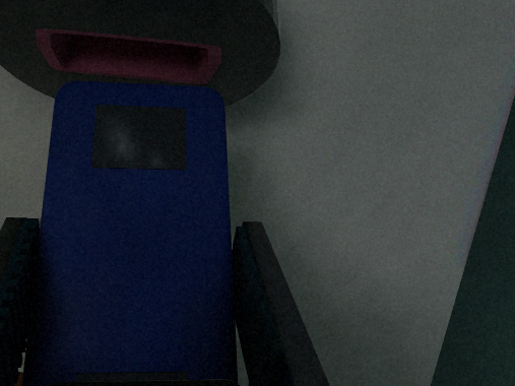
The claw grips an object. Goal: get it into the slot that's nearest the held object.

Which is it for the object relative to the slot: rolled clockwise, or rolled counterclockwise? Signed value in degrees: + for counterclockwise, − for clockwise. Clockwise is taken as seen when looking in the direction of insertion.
-1.3
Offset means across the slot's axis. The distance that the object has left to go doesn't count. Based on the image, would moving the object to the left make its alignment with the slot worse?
No
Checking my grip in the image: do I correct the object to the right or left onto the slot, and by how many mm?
Left, 5.5 mm
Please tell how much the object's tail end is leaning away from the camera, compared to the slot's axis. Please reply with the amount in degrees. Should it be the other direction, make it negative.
1.4
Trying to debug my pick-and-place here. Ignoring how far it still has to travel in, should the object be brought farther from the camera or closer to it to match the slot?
Farther
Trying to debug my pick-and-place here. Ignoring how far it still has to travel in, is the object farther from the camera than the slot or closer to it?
Closer
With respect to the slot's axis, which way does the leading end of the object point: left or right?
left
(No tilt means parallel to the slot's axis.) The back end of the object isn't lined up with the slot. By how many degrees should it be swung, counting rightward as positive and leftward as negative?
-3.9°
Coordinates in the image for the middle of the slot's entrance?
[129, 58]
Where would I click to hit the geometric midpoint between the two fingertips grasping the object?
[136, 251]
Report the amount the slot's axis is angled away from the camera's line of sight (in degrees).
58.4
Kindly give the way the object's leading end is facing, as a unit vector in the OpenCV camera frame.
[0.00, -0.93, 0.37]
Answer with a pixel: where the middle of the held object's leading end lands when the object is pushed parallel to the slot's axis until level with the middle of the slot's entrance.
[145, 53]
